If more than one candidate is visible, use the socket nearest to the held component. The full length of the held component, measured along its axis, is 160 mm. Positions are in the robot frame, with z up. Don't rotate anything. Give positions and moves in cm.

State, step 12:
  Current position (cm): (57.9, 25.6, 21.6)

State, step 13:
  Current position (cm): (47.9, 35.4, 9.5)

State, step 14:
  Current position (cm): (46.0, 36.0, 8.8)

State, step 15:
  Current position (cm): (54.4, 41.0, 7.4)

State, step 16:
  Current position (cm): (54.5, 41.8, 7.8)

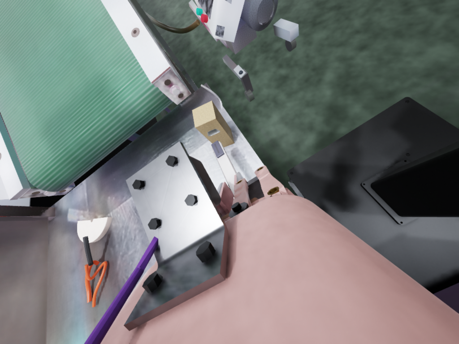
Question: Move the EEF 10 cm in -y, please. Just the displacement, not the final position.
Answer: (0.0, -10.0, 0.0)
